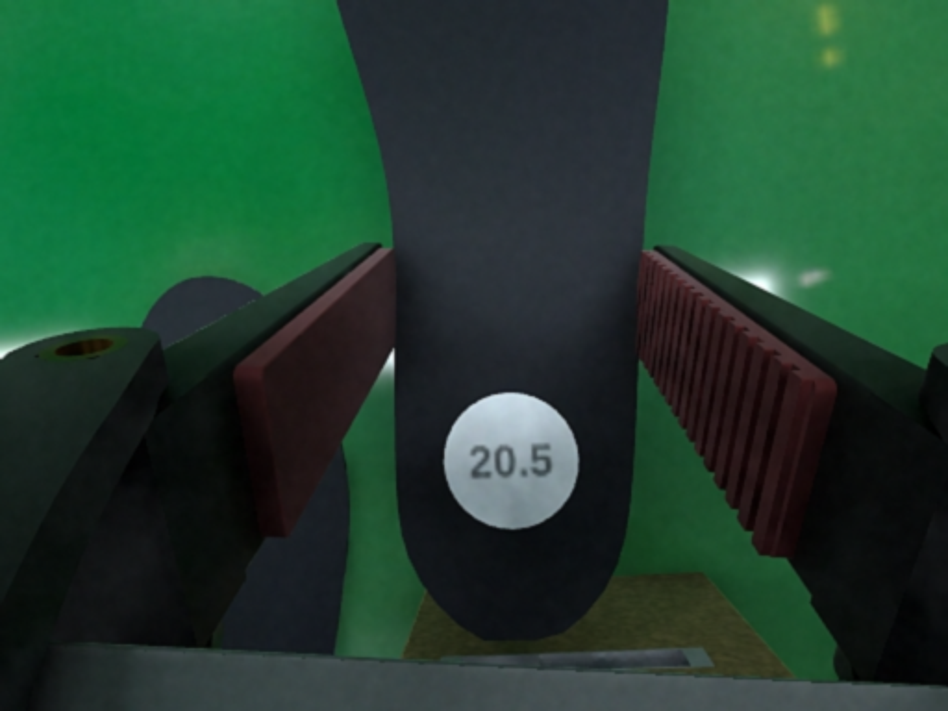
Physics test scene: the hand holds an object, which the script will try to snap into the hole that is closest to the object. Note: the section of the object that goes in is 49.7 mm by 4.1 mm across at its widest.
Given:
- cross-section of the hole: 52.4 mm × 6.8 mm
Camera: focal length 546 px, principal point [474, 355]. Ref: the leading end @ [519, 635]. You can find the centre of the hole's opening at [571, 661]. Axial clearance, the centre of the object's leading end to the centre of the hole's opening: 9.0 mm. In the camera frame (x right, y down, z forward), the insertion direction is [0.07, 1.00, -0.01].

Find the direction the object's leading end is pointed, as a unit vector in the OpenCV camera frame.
[0.07, 1.00, 0.02]

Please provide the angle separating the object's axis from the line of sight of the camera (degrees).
62 deg

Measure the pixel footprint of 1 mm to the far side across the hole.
2.4

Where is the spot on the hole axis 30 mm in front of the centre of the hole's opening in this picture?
[562, 533]

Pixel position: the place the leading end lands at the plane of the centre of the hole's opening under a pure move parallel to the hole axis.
[522, 675]

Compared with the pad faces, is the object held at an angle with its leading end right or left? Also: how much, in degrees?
Right, 5 deg

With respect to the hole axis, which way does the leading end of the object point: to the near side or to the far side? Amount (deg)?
Far side, 1 deg

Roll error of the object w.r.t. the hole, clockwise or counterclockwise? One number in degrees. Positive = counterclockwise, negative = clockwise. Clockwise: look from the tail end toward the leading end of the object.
1

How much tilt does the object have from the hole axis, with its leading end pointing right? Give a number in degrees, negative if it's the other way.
0

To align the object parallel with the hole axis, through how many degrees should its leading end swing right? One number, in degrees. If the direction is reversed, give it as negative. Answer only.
0

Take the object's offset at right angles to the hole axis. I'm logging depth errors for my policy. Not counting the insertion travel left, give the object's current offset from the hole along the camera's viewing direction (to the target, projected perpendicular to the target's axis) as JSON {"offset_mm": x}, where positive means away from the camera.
{"offset_mm": -5.3}

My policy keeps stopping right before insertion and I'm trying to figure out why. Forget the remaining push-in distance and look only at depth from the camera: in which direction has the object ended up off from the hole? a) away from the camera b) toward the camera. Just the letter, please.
b

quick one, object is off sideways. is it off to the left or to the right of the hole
to the left

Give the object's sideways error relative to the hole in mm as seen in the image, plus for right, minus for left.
-11.4 mm
